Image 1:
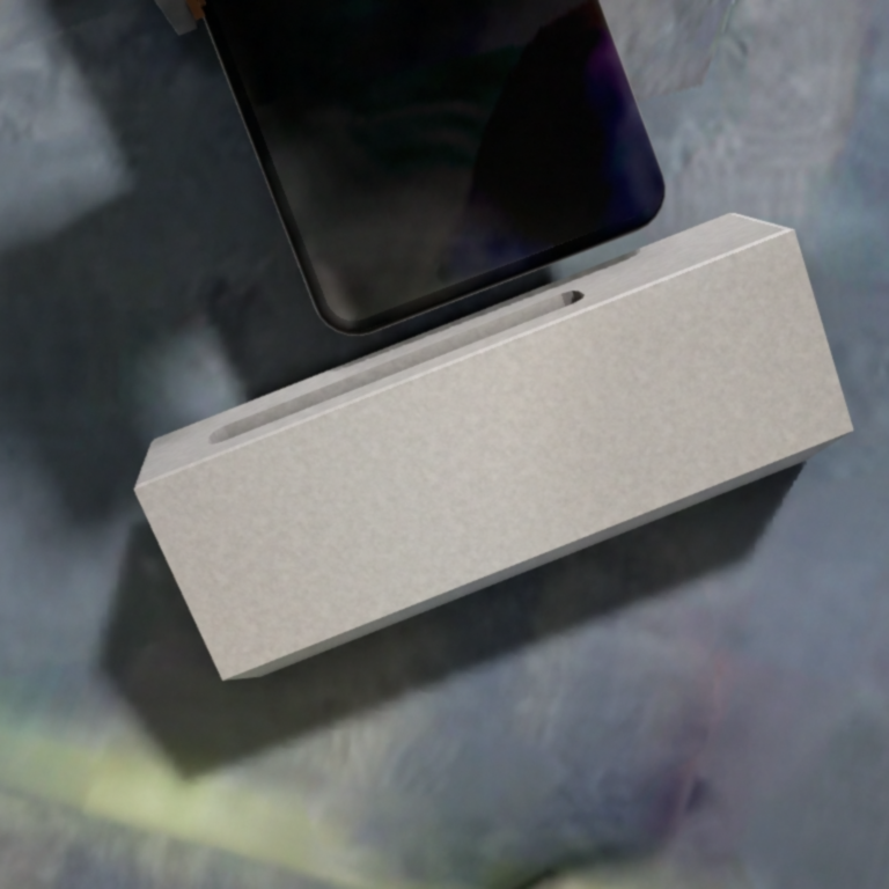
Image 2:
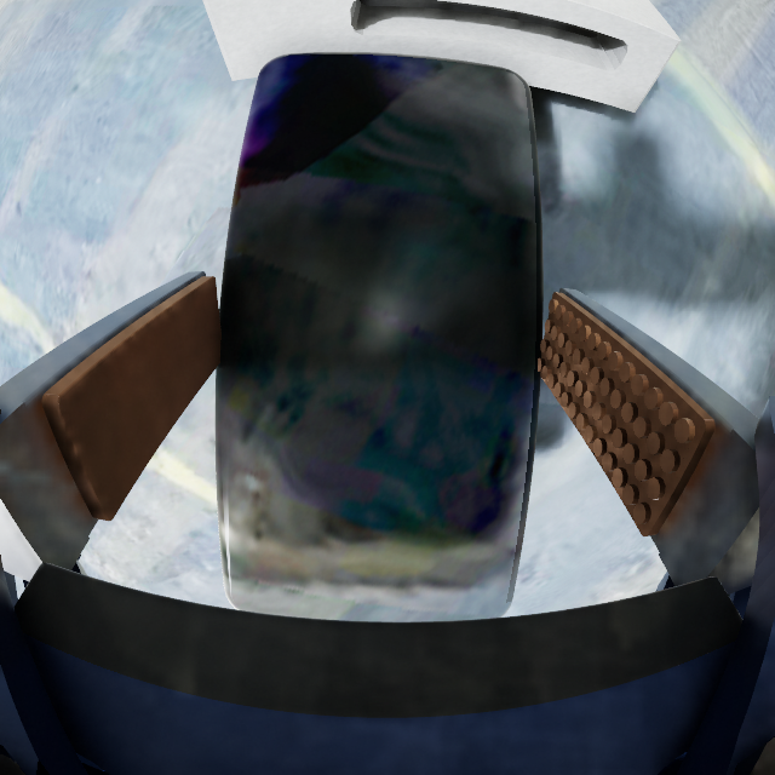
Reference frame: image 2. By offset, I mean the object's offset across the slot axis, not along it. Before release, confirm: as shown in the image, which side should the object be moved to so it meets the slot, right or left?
Right
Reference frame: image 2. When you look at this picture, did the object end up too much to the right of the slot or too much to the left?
left
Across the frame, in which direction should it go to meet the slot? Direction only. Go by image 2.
right
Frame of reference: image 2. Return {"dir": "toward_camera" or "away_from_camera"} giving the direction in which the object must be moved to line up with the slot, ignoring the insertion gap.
{"dir": "toward_camera"}
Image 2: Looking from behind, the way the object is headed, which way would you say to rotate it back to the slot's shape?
Counterclockwise.
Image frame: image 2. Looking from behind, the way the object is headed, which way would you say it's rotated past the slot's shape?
Clockwise.
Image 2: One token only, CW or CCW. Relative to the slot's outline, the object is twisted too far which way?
CW
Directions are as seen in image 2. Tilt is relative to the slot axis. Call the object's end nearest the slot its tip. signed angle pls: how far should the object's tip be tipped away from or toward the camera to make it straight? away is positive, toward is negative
+12°
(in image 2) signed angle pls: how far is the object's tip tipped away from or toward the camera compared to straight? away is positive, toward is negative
-12°
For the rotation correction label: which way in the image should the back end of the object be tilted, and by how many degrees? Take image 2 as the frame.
Right, 3°
